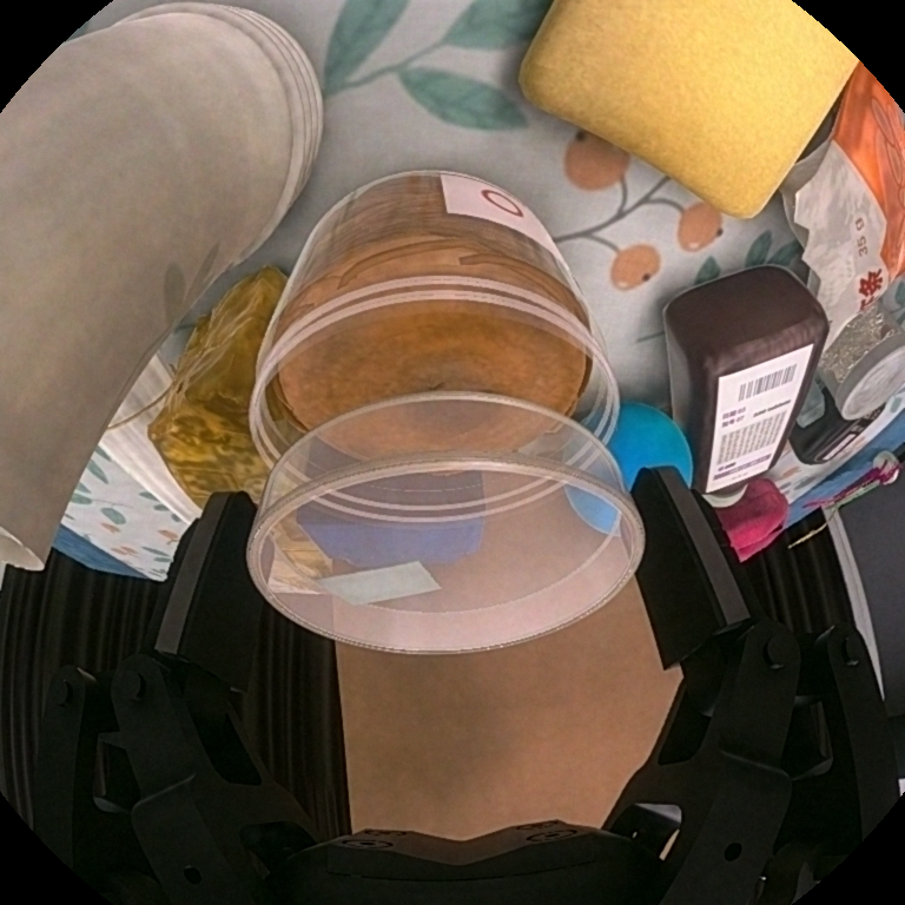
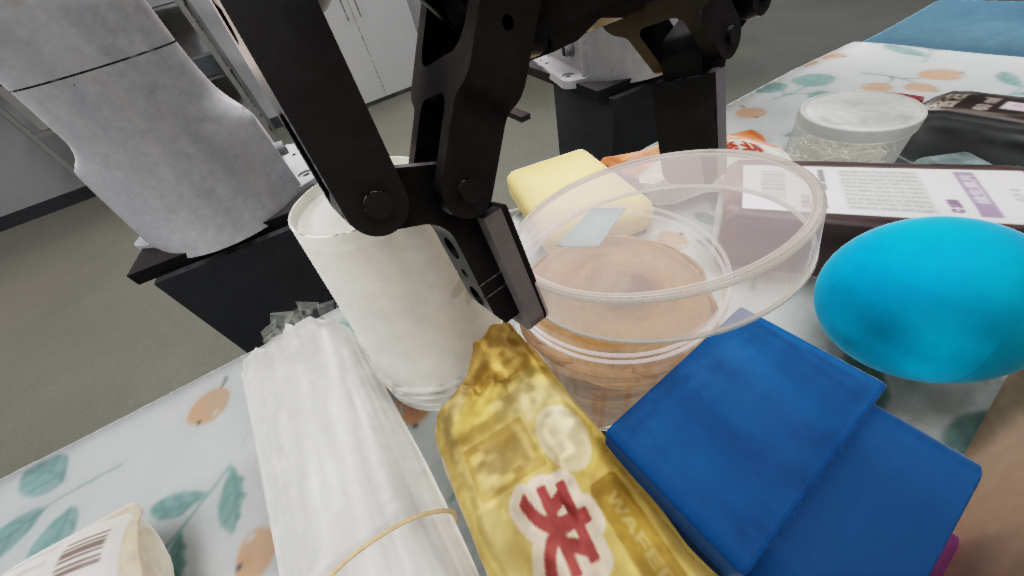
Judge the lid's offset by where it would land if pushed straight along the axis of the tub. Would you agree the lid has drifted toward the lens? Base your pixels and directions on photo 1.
No
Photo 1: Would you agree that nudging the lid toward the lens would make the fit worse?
No
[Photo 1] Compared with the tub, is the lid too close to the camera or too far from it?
Too far
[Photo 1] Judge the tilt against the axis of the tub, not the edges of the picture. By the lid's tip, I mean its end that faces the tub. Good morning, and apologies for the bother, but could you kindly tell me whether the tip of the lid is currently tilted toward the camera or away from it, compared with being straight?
Away
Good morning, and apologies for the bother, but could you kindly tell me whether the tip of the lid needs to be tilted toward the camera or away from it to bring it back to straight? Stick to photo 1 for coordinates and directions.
Toward
